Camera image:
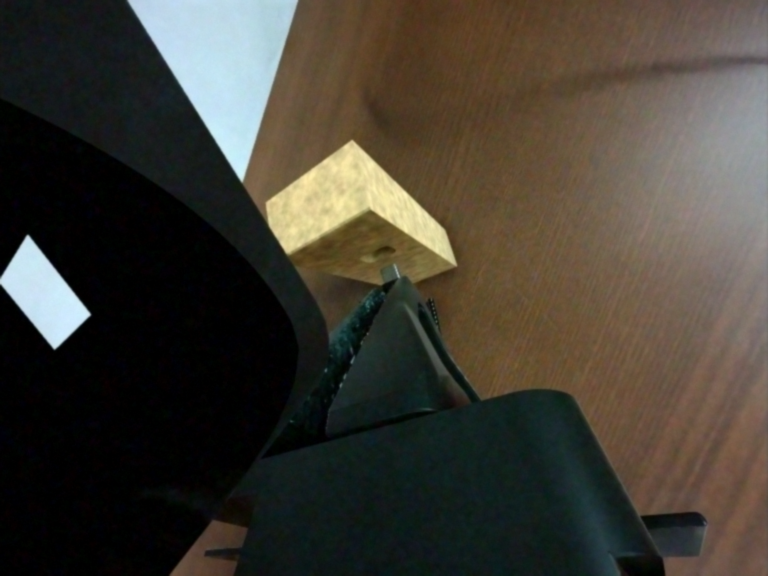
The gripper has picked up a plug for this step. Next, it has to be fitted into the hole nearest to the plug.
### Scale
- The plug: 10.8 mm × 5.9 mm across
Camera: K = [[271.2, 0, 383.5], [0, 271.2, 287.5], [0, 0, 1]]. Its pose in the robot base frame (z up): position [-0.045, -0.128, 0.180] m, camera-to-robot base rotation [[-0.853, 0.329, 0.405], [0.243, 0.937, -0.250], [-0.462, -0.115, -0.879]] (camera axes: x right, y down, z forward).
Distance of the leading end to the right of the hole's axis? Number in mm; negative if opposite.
2.9
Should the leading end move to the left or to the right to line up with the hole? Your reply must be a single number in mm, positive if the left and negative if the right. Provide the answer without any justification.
2.9
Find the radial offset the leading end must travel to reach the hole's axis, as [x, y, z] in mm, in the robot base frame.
[2.9, 0.0, 0.7]
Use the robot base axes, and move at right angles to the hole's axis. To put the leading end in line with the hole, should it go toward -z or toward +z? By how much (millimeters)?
+z, 0.7 mm
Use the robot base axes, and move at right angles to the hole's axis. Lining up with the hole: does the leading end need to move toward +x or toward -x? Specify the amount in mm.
+x, 2.9 mm
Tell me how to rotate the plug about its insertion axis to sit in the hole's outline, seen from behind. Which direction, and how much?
Counterclockwise, 16 degrees
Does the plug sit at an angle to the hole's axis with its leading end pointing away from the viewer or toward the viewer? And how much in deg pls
away, 3°
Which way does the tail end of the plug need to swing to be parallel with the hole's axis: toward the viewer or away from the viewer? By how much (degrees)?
away, 3°
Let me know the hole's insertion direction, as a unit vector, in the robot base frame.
[0.00, -1.00, 0.00]
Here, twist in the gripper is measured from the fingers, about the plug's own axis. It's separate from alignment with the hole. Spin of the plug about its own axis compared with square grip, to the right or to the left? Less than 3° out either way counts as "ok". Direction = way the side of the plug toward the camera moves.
right
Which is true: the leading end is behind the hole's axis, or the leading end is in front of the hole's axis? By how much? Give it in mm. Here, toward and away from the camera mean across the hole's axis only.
in front, 0.5 mm
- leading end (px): (387, 267)
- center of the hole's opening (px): (378, 254)
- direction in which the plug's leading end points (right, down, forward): [-0.32, -0.90, 0.30]
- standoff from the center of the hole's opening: 7.2 mm
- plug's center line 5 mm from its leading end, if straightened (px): (390, 277)
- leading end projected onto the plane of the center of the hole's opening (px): (384, 252)
